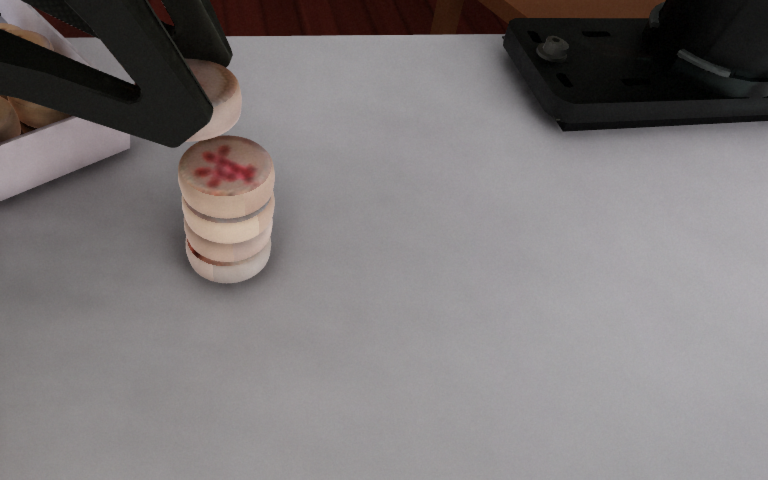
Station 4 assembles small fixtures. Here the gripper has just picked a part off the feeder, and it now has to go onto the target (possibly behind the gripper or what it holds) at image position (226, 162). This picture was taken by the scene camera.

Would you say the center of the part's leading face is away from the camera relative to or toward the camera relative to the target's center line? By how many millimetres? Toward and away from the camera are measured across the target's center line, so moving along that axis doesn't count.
away, 6.1 mm
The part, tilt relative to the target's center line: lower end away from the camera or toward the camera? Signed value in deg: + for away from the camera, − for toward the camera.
-3
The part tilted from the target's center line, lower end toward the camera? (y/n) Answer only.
yes
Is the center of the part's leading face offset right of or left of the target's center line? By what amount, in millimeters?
left, 7.7 mm
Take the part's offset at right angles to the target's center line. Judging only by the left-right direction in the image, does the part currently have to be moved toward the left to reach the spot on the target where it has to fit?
No
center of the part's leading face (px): [191, 114]
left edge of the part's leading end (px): [139, 117]
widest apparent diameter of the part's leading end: 102 px
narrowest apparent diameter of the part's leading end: 56 px
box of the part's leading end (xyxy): [139, 88, 241, 144]
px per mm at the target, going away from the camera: 2.4
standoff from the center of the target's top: 12.4 mm
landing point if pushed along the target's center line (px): [196, 150]
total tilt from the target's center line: 3°
